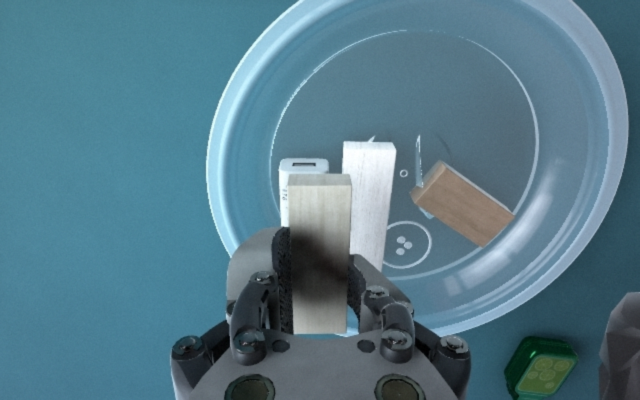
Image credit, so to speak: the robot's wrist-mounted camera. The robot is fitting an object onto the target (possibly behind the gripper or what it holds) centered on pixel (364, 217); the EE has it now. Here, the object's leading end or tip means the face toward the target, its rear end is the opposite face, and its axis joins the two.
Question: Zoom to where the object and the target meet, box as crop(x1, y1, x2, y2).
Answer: crop(150, 60, 430, 340)
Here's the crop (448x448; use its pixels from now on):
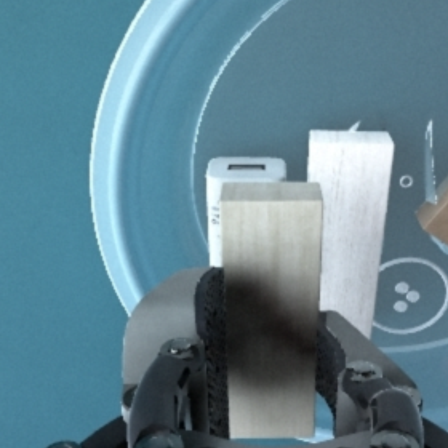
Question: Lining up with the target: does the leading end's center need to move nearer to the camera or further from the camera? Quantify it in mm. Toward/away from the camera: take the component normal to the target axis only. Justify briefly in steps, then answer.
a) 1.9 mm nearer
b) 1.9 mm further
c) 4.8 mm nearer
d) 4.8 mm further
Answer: Leading end at (270, 306), target at (343, 252)
Gap along the axis ≈ 37.9 mm
Pushed straight on, it lands at (270, 250)
Its miss has a component of 10.5 px nearer to the camera
Scale that way ≈ 2.21 px/mm
Offset = 10.5 / 2.21 = 4.8 mm
=> d
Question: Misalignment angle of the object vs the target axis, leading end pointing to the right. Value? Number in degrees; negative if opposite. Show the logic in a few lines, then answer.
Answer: Leading end at (270, 306)
10 mm back along its center line: (271, 323)
If it were straight, that would be at (271, 324)
The difference has a component of 0.3 px to the right
At about 3.1 px/mm, that's 0.3 / 3.1 = 0.1 mm
Its rear end leans asin(0.1 / 10) = 1° that way, so its leading end points to the left
=> -1
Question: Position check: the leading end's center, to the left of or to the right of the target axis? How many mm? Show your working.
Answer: Leading end at (270, 306), target at (343, 252)
Gap along the axis ≈ 37.9 mm
Pushed straight on, it lands at (270, 250)
Its miss has a component of 72.8 px to the left
Scale that way ≈ 2.55 px/mm
Offset = 72.8 / 2.55 = 28.5 mm
=> 28.5 mm left
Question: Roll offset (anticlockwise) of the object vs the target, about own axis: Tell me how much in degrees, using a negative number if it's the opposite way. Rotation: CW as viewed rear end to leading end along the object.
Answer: 1
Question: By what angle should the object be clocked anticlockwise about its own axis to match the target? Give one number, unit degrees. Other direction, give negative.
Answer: -1
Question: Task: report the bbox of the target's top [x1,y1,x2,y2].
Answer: [300, 141, 396, 345]
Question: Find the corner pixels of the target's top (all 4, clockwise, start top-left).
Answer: (311, 141), (396, 143), (371, 345), (300, 344)
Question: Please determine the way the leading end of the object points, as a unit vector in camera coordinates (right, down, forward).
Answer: [-0.01, -0.44, 0.90]
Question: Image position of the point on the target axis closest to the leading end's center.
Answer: (356, 308)
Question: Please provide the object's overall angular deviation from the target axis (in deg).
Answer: 1
